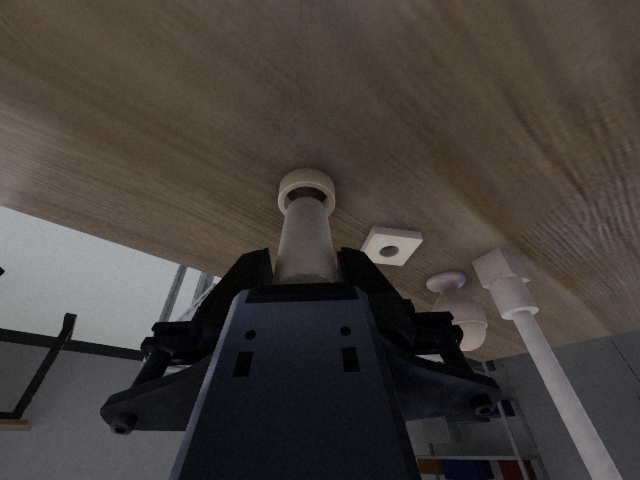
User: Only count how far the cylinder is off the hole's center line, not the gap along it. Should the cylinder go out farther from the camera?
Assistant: No

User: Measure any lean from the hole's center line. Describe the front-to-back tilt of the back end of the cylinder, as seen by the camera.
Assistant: Leaning toward the camera

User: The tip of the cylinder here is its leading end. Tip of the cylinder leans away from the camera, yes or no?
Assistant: Yes
